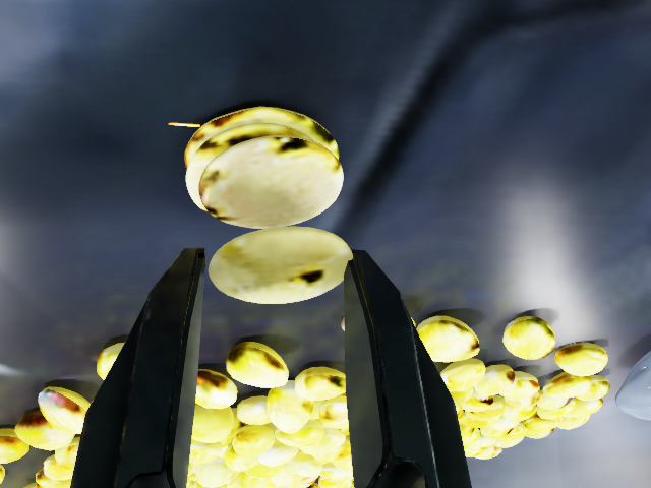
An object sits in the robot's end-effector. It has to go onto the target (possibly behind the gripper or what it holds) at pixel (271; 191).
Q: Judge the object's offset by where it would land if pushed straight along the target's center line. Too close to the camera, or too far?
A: Too far.
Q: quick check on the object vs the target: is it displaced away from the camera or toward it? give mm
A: away from the camera, 7.3 mm
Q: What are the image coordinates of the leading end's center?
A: (281, 261)
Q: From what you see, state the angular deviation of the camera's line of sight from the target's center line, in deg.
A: 53°
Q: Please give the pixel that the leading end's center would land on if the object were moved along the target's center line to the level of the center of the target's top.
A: (274, 209)
